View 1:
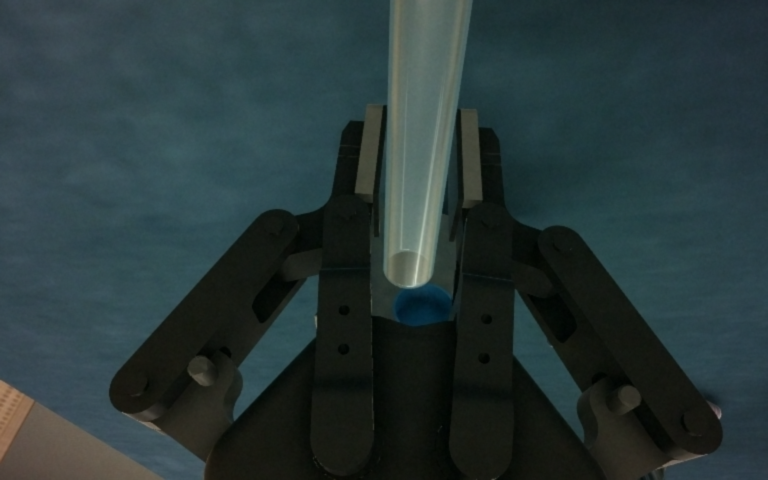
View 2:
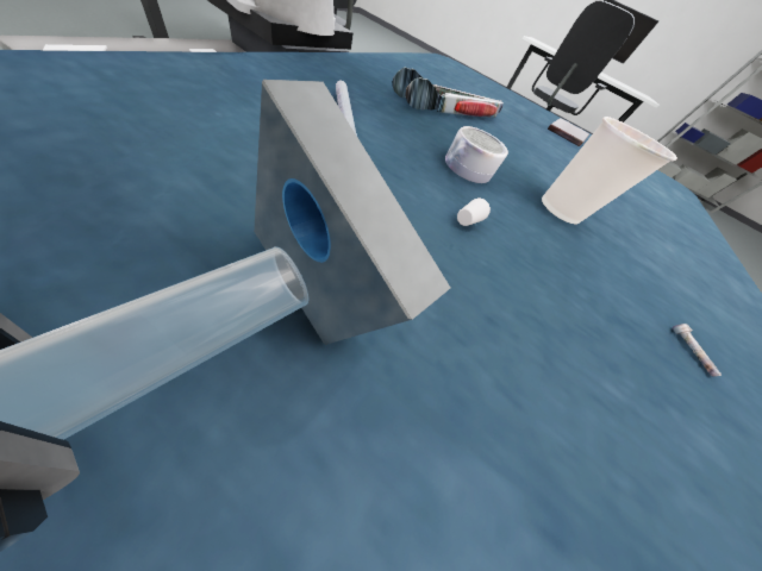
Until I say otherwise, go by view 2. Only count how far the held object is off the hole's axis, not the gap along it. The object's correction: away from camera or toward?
Toward the camera.

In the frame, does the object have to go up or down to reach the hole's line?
It has to go up in the frame.
